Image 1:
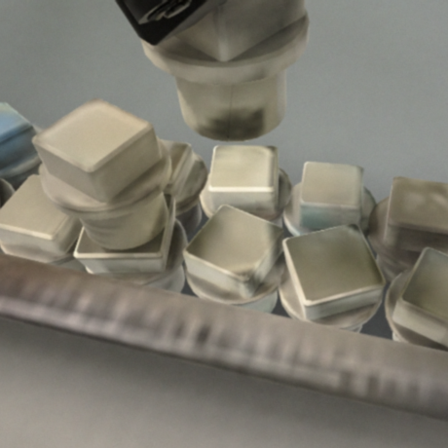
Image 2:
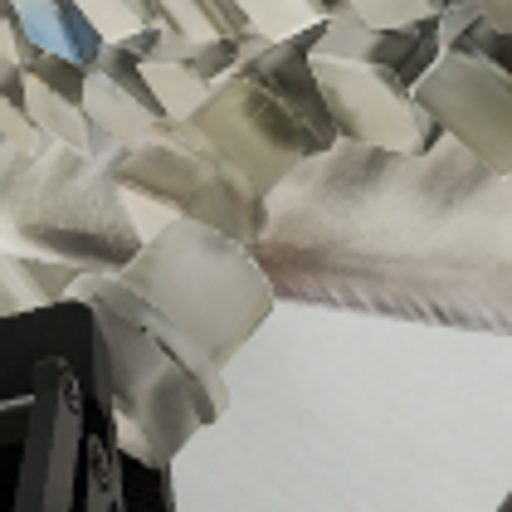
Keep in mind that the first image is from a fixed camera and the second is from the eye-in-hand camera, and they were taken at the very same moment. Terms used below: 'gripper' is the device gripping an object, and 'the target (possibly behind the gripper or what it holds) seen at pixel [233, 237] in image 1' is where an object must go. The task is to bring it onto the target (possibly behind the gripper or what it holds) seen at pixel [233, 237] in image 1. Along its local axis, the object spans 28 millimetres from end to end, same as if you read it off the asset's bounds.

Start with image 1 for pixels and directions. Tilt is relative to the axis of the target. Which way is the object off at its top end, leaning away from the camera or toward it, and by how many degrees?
Toward the camera, 1.8°
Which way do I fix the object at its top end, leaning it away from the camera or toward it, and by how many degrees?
Away from the camera, 1.8°
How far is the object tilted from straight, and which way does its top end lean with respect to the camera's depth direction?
1.8 degrees, top end toward the camera
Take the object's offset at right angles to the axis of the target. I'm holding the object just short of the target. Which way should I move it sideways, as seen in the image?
Left.
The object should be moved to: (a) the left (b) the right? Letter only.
a
